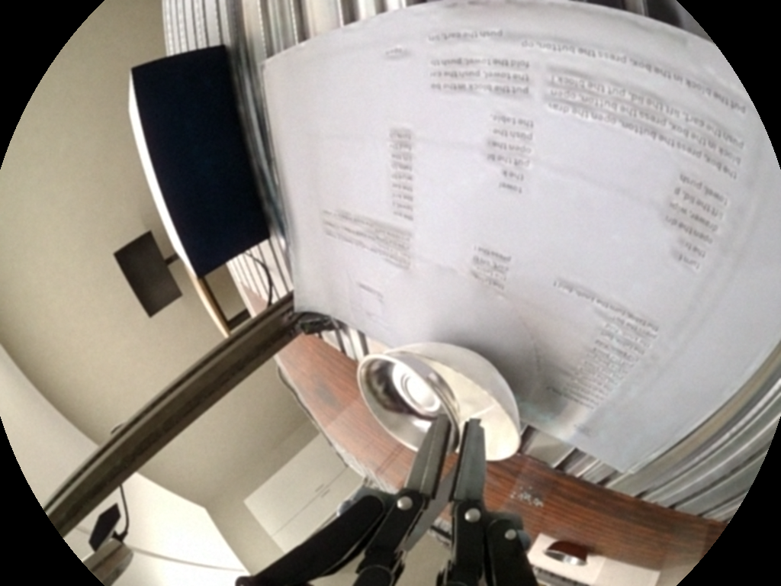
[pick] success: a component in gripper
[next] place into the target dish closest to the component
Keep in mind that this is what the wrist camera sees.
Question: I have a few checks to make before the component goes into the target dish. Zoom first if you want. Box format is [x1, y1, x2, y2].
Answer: [270, 150, 620, 500]
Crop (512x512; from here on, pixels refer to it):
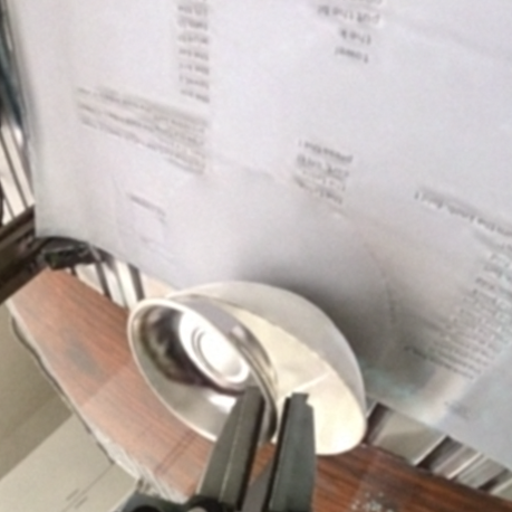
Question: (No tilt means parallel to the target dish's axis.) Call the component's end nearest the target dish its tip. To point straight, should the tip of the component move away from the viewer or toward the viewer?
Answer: toward
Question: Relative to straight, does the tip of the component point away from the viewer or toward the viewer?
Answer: away
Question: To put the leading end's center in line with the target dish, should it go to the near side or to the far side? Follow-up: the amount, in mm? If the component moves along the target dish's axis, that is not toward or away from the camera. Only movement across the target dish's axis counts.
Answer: 23 mm to the far side
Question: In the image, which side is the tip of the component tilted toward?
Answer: Right
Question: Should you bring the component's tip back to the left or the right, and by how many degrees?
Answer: The left, 5.6°
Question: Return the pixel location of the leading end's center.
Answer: (222, 355)
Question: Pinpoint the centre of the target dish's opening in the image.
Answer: (250, 384)
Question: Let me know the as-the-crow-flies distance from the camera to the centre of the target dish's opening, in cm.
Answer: 17.2 cm
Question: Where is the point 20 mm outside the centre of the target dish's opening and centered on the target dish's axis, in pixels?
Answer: (220, 421)
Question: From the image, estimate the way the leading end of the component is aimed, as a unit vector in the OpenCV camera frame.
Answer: [0.68, -0.37, 0.64]
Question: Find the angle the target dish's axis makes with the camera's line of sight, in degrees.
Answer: 65.8
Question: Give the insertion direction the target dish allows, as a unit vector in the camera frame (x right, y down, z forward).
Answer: [0.63, -0.52, 0.57]
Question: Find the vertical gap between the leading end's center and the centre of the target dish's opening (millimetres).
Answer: 8
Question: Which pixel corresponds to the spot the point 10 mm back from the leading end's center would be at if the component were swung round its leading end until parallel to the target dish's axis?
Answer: (205, 375)
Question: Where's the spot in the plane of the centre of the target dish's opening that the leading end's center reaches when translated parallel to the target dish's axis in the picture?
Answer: (234, 340)
